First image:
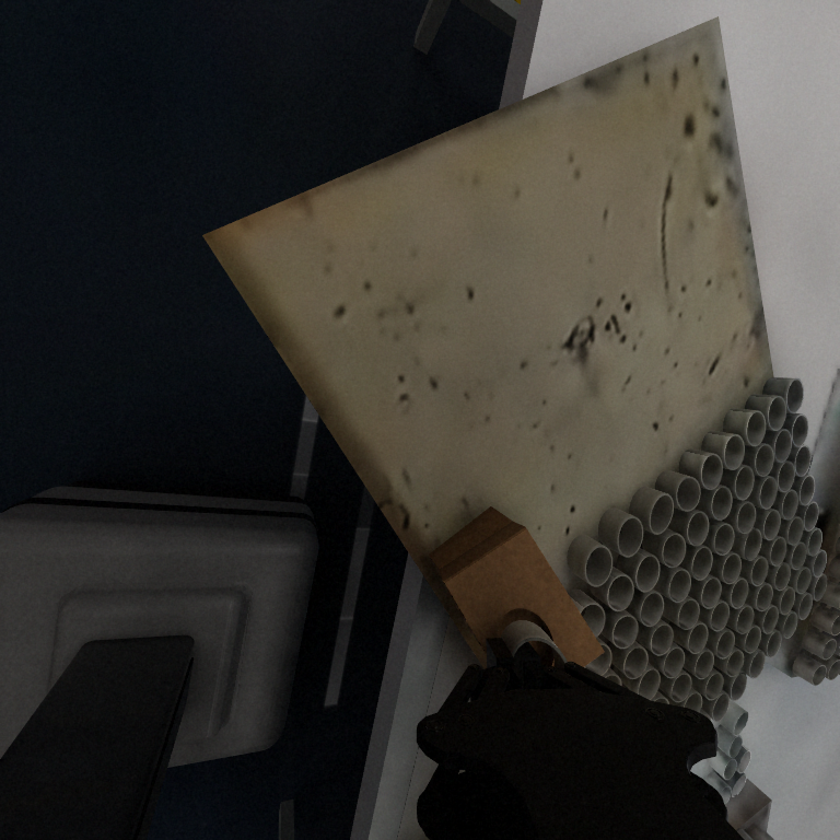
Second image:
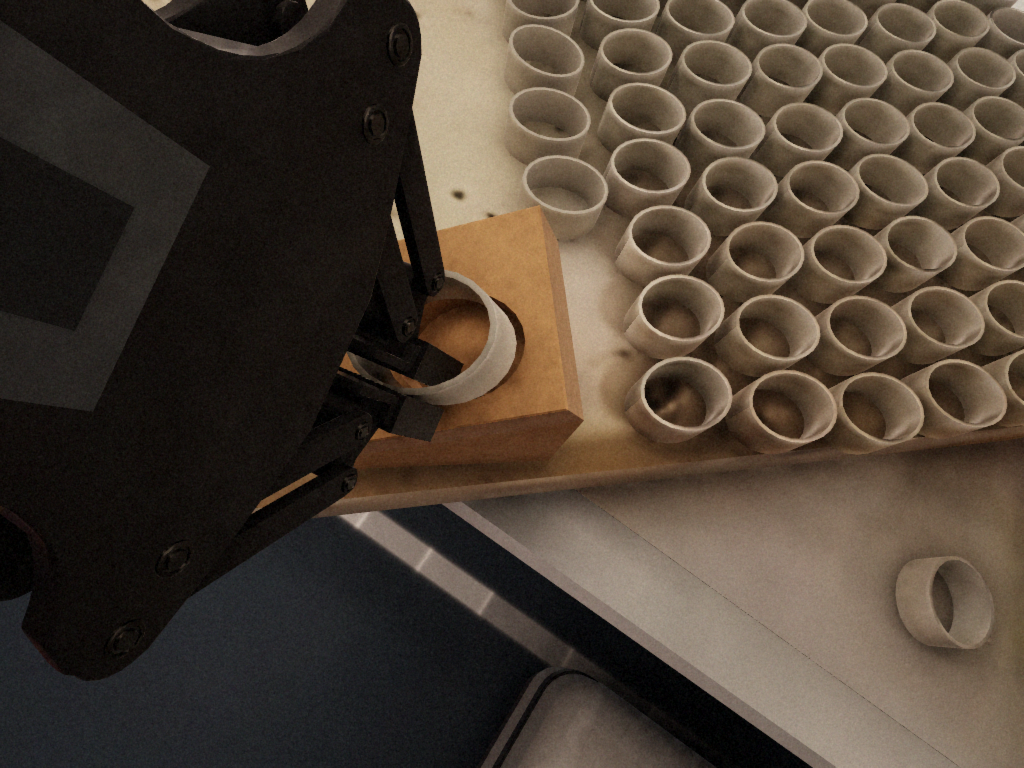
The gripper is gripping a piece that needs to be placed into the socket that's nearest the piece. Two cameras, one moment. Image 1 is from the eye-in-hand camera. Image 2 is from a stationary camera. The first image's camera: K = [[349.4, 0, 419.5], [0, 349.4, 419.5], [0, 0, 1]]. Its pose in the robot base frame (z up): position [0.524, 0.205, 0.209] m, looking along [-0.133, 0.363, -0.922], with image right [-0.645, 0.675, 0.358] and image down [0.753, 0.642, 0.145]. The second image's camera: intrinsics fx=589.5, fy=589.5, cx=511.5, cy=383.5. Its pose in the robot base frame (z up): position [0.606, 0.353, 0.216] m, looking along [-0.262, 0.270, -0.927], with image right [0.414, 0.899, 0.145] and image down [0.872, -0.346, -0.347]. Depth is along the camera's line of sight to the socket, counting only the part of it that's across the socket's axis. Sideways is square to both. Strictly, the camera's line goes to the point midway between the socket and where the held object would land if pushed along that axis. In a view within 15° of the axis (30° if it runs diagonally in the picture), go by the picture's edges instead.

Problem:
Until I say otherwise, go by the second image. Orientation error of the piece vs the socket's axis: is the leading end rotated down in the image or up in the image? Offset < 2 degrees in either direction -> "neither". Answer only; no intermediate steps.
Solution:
neither
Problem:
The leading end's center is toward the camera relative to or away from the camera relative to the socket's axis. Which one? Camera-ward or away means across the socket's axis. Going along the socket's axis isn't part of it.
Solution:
toward
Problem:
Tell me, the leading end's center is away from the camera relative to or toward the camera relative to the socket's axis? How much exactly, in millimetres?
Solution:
toward, 1.9 mm
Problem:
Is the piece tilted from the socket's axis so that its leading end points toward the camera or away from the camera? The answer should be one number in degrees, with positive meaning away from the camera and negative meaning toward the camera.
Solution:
1.4
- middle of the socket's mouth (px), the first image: (525, 643)
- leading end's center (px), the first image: (527, 655)
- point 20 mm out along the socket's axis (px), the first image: (539, 663)
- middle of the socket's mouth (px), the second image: (458, 346)
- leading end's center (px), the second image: (447, 348)
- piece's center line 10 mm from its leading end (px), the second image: (431, 339)
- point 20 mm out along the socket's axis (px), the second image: (426, 326)
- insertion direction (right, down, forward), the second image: [0.27, 0.16, 0.95]
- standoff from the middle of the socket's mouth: 8.9 mm
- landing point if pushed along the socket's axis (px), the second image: (460, 356)
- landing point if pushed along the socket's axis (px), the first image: (522, 646)
